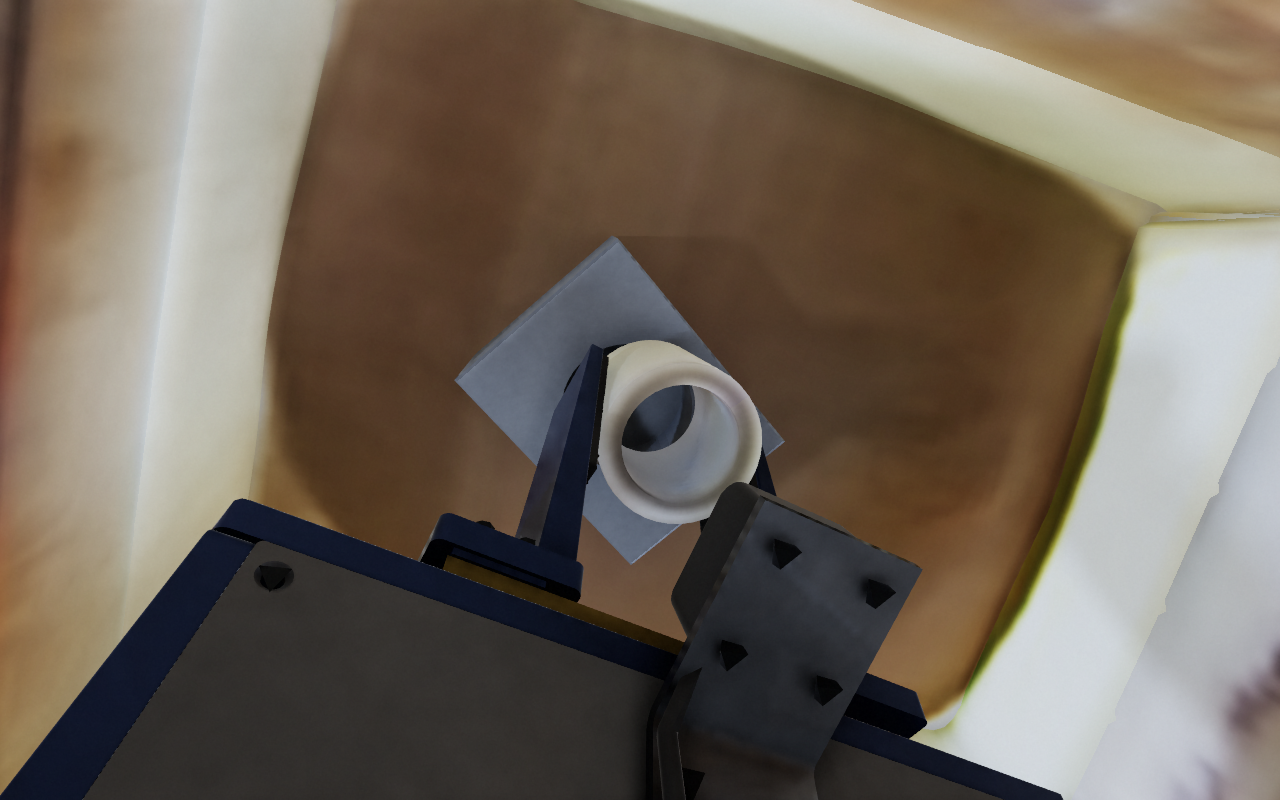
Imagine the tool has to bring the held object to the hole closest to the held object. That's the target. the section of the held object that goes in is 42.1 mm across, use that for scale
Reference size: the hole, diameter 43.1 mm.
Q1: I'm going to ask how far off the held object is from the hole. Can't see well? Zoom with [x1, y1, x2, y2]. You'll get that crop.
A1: [500, 230, 770, 500]
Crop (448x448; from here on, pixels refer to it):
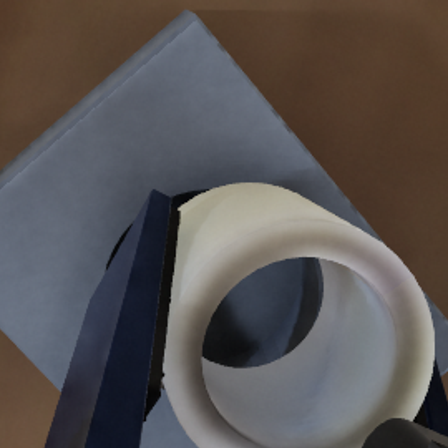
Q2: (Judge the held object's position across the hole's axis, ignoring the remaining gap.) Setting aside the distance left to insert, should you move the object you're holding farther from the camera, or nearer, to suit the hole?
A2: Farther
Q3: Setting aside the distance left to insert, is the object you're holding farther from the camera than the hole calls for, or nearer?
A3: Nearer
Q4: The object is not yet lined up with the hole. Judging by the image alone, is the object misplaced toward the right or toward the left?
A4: Toward the right
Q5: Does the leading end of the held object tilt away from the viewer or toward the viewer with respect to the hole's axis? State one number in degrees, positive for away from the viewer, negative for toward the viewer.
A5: 1
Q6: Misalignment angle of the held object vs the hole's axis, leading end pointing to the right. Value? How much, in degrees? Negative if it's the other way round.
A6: -6
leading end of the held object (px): (246, 291)
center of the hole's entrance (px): (211, 296)
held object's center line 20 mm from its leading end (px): (267, 315)
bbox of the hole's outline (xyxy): [102, 189, 319, 398]
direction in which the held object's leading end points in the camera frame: [-0.17, -0.20, 0.96]
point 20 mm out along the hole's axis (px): (218, 325)
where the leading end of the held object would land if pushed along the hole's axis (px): (242, 280)
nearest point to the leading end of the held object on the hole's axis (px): (213, 307)
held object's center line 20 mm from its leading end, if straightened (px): (256, 320)
